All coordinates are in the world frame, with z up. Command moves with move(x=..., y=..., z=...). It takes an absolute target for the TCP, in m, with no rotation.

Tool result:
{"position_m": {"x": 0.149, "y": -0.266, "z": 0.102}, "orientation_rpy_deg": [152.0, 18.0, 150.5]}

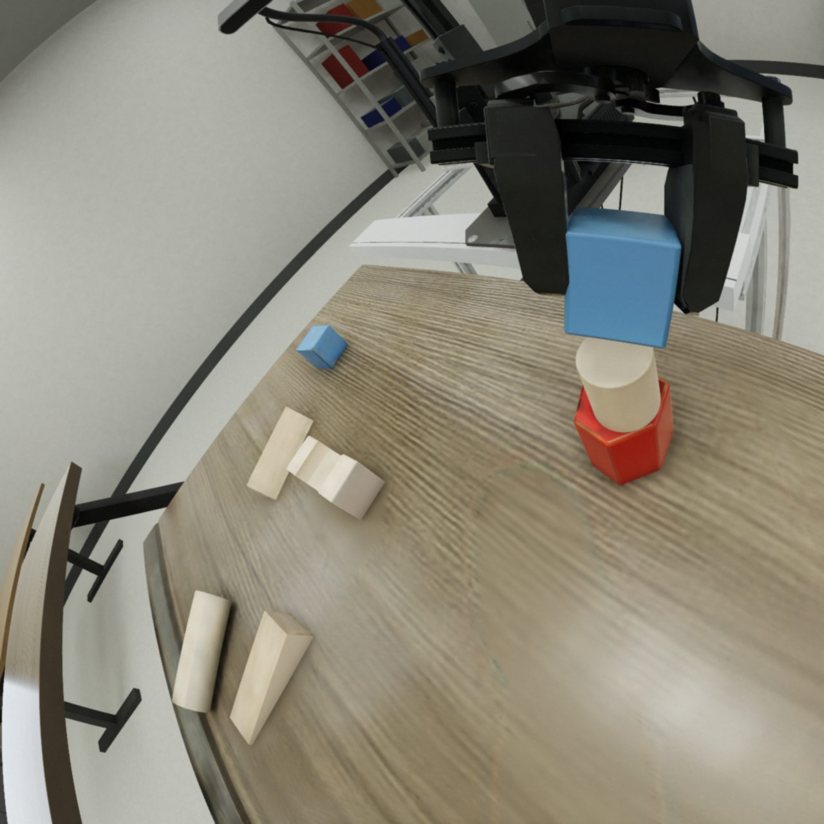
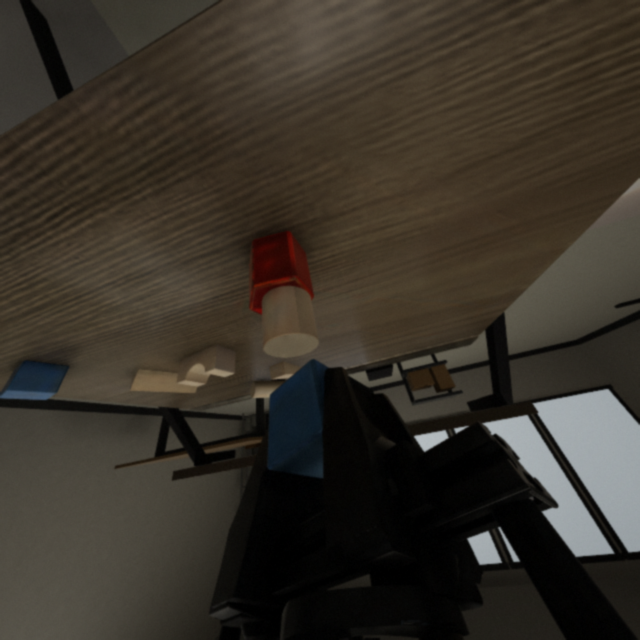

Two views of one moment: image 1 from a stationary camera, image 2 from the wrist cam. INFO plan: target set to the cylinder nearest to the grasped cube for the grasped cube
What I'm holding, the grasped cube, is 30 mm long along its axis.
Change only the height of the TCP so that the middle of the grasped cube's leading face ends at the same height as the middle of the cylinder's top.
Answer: move(x=0.149, y=-0.266, z=0.080)
